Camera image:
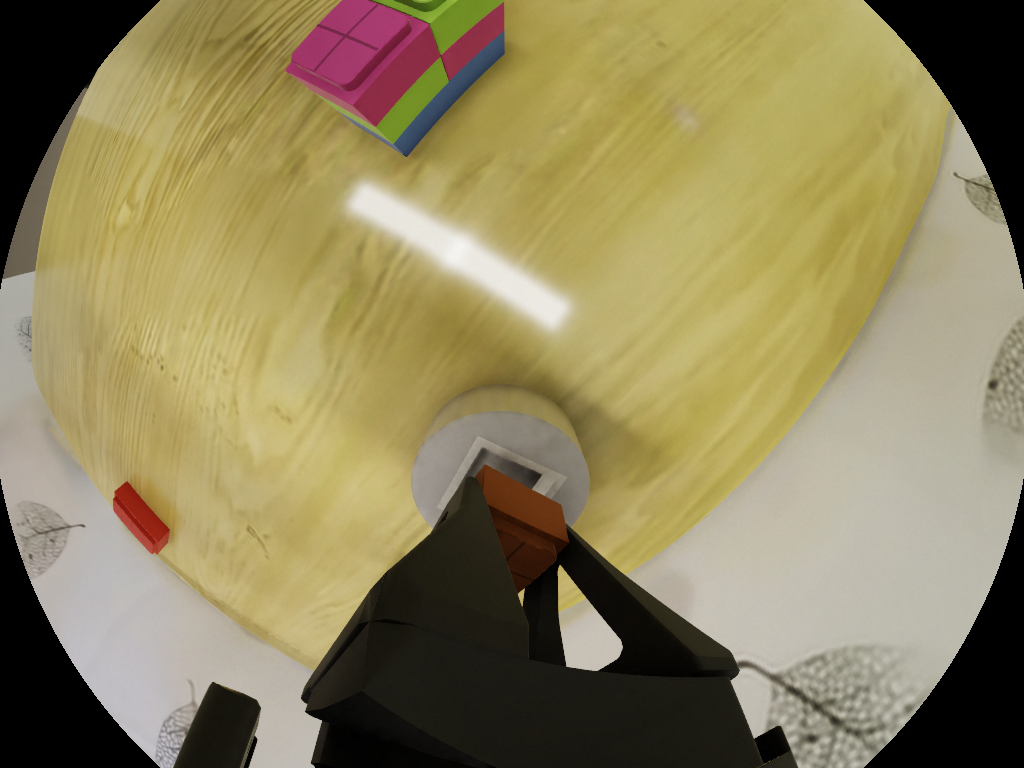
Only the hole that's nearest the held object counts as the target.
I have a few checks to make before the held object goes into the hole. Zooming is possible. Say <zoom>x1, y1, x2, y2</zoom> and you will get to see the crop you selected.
<zoom>370, 370, 600, 600</zoom>
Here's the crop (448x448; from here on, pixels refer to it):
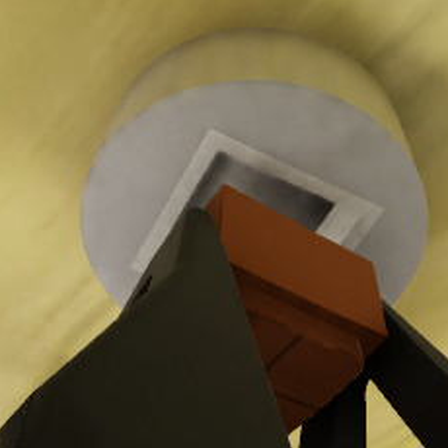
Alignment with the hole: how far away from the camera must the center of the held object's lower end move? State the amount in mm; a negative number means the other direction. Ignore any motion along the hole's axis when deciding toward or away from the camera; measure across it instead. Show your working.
Leading end at (251, 283), hole at (253, 241)
Gap along the axis ≈ 18.7 mm
Pushed straight in, it lands at (252, 224)
Its miss has a component of 17.1 px toward the camera
Scale that way ≈ 3.87 px/mm
Offset = 17.1 / 3.87 = 4.4 mm
Answer: 4.4
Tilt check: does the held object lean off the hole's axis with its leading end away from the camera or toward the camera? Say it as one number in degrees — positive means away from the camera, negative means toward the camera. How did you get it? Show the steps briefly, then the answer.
Leading end at (251, 283)
10 mm back along its center line: (251, 321)
If it were straight, that would be at (250, 320)
The difference has a component of 0.5 px away from the camera
At about 4.15 px/mm, that's 0.5 / 4.15 = 0.1 mm
Its tail end leans asin(0.1 / 10) = 1° that way, so its leading end points toward the camera
Answer: -1
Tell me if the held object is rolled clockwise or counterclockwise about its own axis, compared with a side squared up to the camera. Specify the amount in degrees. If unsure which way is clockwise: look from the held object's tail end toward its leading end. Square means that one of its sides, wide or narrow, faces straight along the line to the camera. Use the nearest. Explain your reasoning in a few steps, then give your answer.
Across its leading end, its midline runs from (175, 244) to (321, 317)
Square to the camera, that would run from (163, 281) to (338, 283)
So it's rolled about 33° clockwise
Answer: Clockwise, 33 degrees
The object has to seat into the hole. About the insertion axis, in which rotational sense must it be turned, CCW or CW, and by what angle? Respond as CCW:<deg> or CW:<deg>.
CCW:6
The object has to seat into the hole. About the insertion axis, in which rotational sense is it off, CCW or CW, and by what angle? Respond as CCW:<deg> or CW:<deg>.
CW:6
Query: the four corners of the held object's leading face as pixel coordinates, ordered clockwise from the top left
(223, 182), (374, 263), (274, 363), (133, 298)
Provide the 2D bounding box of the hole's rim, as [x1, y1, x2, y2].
[150, 149, 362, 318]
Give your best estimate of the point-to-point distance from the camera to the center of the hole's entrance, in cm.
14.7 cm
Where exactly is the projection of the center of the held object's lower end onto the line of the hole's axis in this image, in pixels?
(252, 301)
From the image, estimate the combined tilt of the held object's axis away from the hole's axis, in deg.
1 degree
